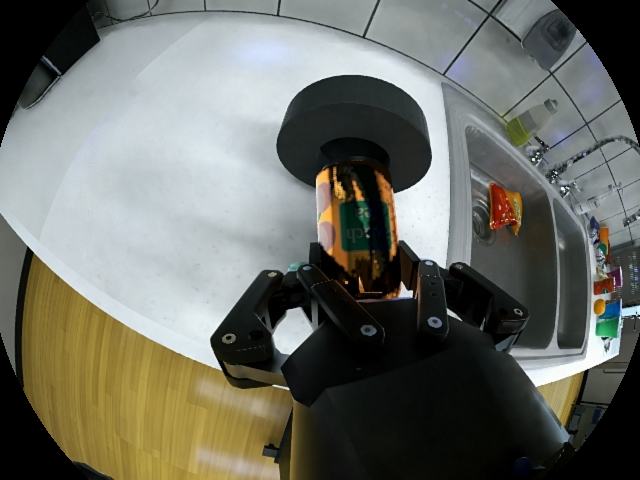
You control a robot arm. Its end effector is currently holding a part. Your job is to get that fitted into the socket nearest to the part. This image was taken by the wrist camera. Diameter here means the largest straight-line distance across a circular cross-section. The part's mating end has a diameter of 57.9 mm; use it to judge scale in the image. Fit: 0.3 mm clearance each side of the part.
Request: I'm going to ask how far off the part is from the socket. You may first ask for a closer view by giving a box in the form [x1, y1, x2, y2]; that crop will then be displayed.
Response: [280, 110, 500, 330]
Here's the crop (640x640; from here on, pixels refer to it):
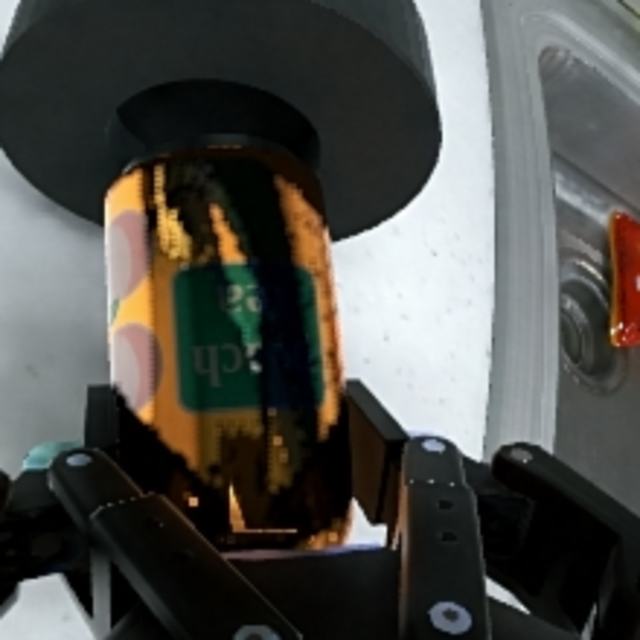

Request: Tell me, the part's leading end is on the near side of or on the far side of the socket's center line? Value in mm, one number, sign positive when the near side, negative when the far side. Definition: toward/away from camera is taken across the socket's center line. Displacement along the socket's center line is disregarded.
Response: -3

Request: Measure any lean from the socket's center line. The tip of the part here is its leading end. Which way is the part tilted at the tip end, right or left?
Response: Left

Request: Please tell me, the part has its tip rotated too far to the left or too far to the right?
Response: Too far to the left.

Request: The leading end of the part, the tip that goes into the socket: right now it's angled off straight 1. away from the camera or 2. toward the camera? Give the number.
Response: 2

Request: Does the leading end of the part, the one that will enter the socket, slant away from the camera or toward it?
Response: toward

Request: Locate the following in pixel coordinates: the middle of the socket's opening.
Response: [212, 151]

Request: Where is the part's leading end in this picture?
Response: [211, 176]

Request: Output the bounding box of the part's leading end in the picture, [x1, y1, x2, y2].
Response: [120, 131, 302, 211]

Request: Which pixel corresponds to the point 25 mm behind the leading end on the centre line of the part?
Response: [219, 263]

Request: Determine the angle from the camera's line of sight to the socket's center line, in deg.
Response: 54

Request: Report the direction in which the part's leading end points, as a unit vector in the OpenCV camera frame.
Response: [-0.04, -0.99, 0.16]

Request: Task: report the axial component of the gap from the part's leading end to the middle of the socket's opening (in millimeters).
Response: 6

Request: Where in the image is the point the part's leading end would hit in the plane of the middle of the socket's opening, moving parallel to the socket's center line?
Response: [213, 157]

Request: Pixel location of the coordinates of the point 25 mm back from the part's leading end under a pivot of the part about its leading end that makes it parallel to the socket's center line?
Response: [203, 257]
